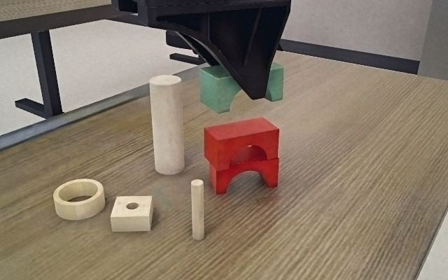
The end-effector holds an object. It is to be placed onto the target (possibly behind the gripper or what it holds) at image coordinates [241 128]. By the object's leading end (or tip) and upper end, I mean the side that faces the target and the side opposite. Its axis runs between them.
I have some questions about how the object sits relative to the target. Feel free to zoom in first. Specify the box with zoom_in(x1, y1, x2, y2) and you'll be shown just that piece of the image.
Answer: zoom_in(140, 30, 310, 200)
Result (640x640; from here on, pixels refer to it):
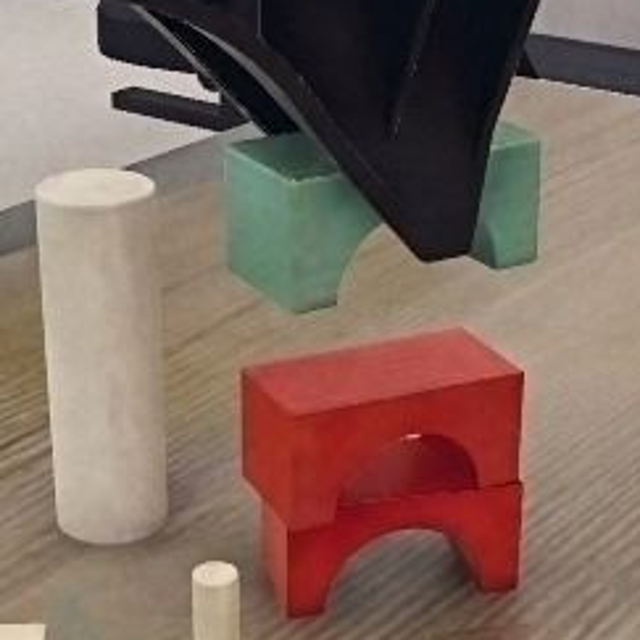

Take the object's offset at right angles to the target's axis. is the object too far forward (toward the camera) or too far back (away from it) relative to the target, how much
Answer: too far forward, 13.1 mm

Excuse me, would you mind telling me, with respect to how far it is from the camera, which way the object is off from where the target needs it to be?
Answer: Too near the camera

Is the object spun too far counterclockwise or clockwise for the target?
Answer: Counterclockwise

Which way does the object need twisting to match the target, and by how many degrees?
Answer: Clockwise, 4°

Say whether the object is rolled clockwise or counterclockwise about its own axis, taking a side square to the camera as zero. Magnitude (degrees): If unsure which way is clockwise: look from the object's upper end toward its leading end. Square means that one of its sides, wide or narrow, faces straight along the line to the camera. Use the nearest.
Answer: 32° counterclockwise

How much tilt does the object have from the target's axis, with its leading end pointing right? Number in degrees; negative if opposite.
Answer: 1
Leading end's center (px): [383, 267]
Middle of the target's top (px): [383, 368]
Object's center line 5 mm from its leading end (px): [383, 245]
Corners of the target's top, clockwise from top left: [238, 366], [463, 324], [529, 371], [292, 418]
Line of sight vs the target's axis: 66°
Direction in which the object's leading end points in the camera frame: [0.01, 0.90, 0.43]
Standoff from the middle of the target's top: 29.8 mm
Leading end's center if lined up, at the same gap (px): [387, 246]
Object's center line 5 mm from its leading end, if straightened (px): [383, 245]
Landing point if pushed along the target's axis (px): [379, 392]
